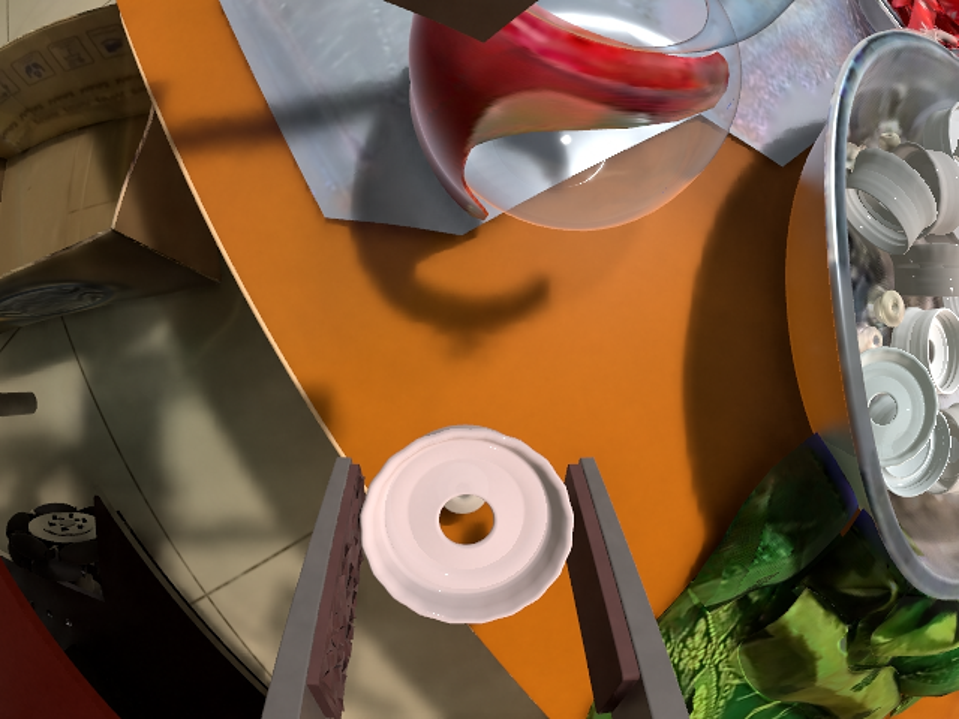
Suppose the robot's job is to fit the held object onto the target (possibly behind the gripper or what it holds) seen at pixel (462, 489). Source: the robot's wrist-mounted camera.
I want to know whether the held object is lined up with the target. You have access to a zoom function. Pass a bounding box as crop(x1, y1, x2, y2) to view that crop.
crop(330, 410, 590, 670)
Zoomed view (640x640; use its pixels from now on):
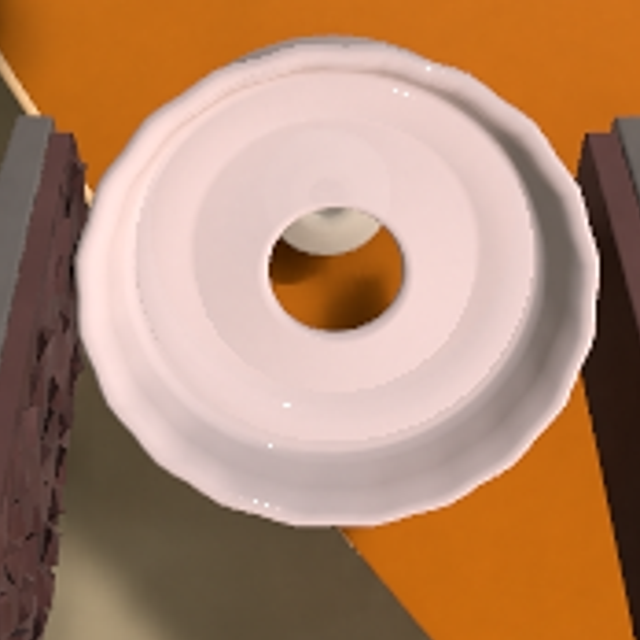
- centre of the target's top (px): (326, 194)
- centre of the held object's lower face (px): (331, 226)
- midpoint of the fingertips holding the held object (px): (333, 203)
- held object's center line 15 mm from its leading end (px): (335, 275)
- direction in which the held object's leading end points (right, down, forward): [-0.05, -0.02, 1.00]
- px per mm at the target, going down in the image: 7.4
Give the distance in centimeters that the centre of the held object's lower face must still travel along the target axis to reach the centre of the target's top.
Unclear from nearly end-on: roughly 1.40 to 3.10 cm. A side view would settle it.
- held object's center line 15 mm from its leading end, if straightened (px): (335, 268)
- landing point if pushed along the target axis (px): (327, 170)
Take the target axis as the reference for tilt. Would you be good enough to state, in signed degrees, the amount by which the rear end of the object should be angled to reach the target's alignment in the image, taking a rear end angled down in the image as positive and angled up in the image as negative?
-3°
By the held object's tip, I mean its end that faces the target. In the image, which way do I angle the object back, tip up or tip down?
Tip down
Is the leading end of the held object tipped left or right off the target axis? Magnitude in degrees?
0°
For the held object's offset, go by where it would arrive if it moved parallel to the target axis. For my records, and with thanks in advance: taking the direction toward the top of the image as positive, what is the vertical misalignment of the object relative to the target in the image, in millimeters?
+3.3 mm
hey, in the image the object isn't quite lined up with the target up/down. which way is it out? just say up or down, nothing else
up
